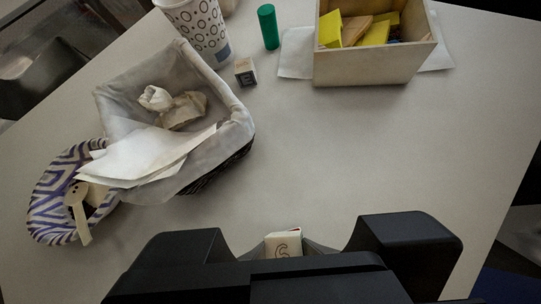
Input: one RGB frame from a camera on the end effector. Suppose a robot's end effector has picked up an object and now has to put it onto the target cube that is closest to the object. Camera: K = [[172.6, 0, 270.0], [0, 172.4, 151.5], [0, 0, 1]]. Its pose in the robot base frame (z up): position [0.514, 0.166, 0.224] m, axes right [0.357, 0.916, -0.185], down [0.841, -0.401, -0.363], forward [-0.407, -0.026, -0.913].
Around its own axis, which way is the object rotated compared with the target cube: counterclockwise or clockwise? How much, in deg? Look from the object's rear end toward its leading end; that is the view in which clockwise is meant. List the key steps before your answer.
Across its leading end, its midline runs from (272,249) to (304,247)
Matched to the target cube, that would run from (273,251) to (304,244)
So it's rolled about 8° clockwise
Answer: 8° clockwise

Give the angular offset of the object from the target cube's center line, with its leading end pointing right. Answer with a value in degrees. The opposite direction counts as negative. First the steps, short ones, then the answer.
Leading end at (288,248)
30 mm back along its center line: (283,256)
If it were straight, that would be at (285,253)
The difference has a component of 1.2 px left
At about 1.28 px/mm, that's 1.2 / 1.28 = 0.9 mm
Its rear end leans asin(0.9 / 30) = 2° that way, so its leading end points right
Answer: 2

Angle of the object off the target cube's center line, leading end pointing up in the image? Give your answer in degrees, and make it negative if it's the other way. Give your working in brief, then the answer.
Leading end at (288,248)
30 mm back along its center line: (283,256)
If it were straight, that would be at (285,253)
The difference has a component of 3.1 px down in the image
At about 1.47 px/mm, that's 3.1 / 1.47 = 2.1 mm
Its rear end leans asin(2.1 / 30) = 4° that way, so its leading end points up in the image
Answer: 4

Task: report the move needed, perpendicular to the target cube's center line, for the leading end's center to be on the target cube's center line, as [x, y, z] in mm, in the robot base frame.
[0.4, -0.3, 0.0]

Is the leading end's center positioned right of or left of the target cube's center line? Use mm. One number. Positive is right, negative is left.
0.1

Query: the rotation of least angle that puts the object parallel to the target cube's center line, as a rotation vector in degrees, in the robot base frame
[-3, -3, 0]

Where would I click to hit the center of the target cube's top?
(289,247)

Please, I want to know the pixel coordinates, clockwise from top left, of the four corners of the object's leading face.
(271,232), (302,229), (307,265), (274,267)

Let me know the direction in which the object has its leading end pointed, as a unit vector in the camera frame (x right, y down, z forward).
[0.21, 0.29, 0.93]

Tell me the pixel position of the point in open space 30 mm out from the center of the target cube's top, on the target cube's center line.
(285,252)

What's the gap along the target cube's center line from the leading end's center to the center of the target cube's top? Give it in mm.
Unclear from nearly end-on: probably 0 to 14 mm. A side view would settle it.
